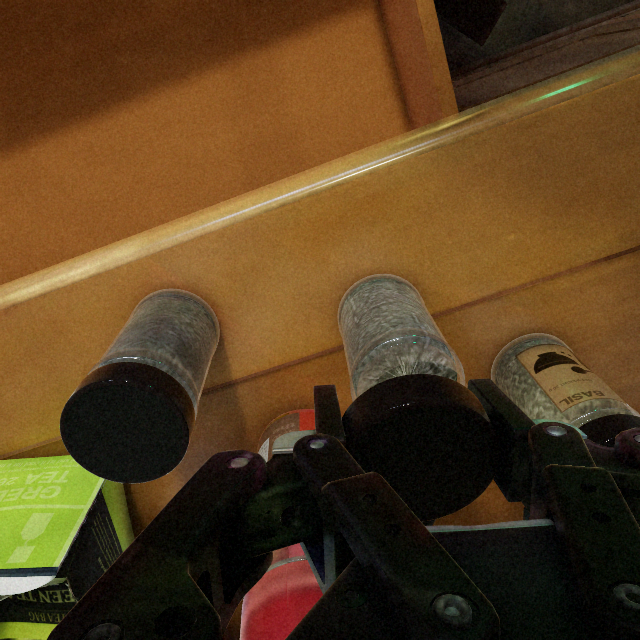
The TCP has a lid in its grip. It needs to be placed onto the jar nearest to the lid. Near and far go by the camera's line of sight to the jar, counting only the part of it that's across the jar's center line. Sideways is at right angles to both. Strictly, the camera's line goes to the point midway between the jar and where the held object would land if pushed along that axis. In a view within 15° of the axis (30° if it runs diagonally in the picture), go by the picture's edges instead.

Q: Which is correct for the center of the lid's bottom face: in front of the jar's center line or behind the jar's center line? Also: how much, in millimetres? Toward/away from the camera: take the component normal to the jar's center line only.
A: in front, 13 mm

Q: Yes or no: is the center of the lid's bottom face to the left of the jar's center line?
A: yes

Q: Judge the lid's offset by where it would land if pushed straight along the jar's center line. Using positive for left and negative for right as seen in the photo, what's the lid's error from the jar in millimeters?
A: +4 mm

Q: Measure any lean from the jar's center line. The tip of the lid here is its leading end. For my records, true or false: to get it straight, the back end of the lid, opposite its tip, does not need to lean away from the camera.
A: True

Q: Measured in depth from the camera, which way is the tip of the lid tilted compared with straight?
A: Toward the camera

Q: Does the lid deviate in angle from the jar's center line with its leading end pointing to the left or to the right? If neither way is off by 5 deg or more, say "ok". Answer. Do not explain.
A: ok

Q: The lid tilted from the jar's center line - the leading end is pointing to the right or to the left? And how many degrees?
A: right, 1 deg

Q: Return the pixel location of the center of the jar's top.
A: [408, 388]

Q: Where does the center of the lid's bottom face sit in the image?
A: [411, 436]

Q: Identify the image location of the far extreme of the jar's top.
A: [424, 432]

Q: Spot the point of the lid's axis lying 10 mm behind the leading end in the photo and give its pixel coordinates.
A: [418, 459]

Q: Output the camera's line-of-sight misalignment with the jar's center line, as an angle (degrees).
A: 34 deg

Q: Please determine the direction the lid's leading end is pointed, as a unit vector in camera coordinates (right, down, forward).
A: [-0.05, -0.47, 0.88]

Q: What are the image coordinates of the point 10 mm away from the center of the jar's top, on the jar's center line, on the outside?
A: [414, 403]

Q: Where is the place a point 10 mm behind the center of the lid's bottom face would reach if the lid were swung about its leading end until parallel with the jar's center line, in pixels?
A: [418, 457]
